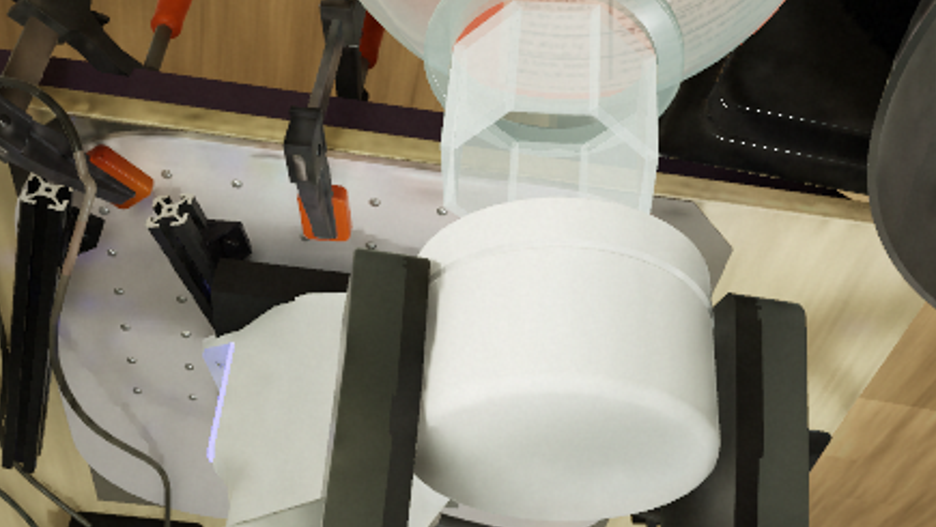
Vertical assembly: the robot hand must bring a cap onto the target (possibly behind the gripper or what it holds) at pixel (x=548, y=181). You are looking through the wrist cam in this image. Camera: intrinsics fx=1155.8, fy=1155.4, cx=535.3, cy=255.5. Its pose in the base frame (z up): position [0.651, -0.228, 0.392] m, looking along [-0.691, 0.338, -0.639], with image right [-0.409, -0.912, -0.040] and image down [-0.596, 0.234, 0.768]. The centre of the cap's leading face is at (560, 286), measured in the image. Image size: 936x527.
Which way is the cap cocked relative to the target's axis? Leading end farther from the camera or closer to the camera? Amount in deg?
Closer, 4°
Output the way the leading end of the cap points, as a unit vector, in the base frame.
[0.07, -0.02, -1.00]
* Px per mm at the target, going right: 8.8
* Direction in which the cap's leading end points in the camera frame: [0.03, -0.81, 0.58]
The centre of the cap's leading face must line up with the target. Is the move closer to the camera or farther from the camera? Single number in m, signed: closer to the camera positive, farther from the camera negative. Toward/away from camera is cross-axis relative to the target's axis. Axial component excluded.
0.000
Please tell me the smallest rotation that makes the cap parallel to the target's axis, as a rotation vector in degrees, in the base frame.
[1, 4, 0]
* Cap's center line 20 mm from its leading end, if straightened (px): (555, 453)
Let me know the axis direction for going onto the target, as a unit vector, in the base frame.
[0.00, 0.00, -1.00]
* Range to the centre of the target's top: 13.1 cm
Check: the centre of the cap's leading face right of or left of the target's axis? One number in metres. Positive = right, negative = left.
0.002
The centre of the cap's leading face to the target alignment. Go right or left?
Left
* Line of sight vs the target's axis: 47°
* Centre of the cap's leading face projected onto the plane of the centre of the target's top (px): (564, 183)
